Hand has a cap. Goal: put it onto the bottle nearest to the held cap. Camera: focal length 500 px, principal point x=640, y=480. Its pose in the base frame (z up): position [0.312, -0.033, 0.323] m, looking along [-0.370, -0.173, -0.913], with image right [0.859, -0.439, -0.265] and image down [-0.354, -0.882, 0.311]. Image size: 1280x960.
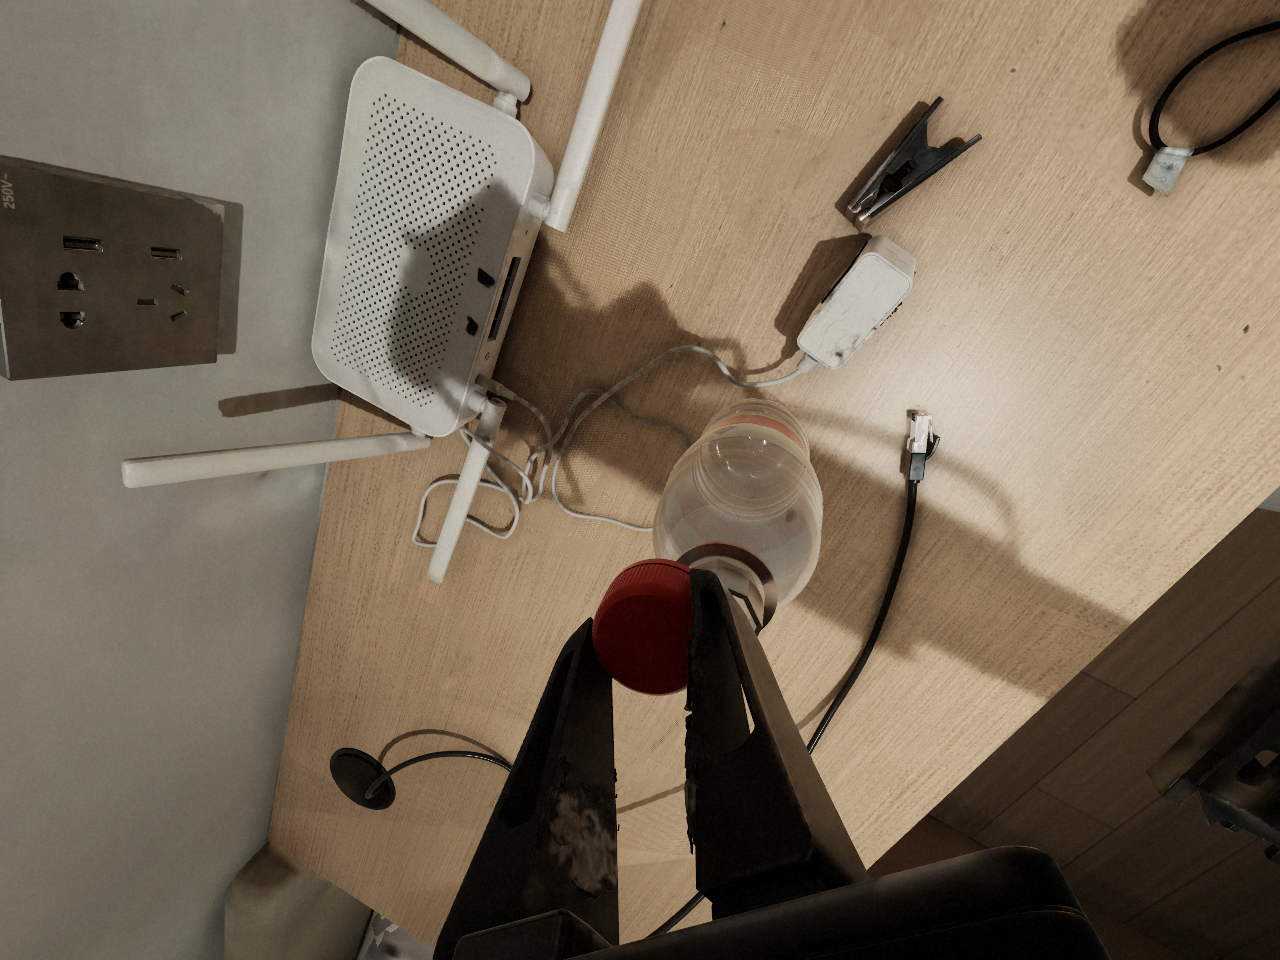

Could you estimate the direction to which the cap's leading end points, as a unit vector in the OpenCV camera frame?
[0.21, -0.22, 0.95]
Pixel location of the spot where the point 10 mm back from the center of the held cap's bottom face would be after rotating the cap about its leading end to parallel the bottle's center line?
x=652, y=633
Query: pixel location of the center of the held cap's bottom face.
x=661, y=611
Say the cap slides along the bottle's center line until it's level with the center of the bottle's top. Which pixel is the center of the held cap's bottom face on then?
x=664, y=603
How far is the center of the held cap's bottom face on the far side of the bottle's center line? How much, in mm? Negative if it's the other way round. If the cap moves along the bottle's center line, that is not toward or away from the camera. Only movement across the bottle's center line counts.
-0.8
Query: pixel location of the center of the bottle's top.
x=714, y=623
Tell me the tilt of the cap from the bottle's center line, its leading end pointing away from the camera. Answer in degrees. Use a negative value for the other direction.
6
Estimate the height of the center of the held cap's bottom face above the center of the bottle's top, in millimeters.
4.4
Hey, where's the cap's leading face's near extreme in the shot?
x=676, y=561
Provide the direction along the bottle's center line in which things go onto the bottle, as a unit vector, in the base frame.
[0.00, 0.00, -1.00]
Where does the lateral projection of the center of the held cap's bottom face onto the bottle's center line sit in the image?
x=711, y=632
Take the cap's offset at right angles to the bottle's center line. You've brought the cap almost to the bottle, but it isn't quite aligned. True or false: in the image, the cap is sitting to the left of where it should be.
True
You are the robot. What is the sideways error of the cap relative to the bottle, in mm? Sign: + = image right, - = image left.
-14.5 mm
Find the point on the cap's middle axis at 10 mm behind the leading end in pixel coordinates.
x=654, y=630
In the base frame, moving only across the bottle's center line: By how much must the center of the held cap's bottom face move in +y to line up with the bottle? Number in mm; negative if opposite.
-9.9
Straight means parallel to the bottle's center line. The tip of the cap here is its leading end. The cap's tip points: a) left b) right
a
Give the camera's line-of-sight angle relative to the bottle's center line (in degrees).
35
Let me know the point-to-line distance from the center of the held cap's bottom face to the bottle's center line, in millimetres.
14.5
